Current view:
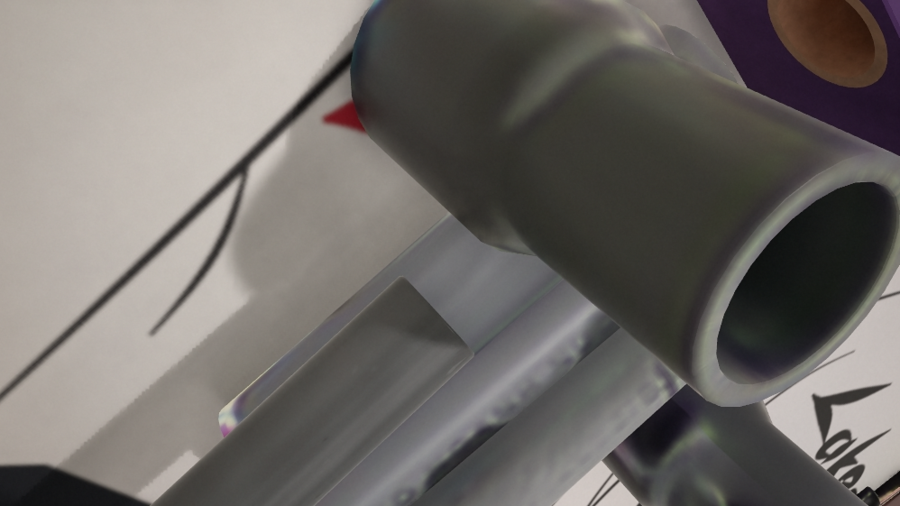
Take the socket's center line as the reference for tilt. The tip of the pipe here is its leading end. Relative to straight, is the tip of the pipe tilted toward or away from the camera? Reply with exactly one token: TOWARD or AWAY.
AWAY

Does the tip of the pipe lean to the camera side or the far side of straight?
It leans to the far side, by 2°.

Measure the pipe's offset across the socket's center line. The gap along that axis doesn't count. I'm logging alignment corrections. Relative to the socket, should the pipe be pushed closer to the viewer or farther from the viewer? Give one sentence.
It should be pushed closer to the viewer.

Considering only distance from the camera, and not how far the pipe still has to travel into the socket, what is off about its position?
It is too far from the camera

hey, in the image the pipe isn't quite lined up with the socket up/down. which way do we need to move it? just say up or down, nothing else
down

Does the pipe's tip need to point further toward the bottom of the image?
Yes

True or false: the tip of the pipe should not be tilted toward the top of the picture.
True

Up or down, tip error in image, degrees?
Up 2°
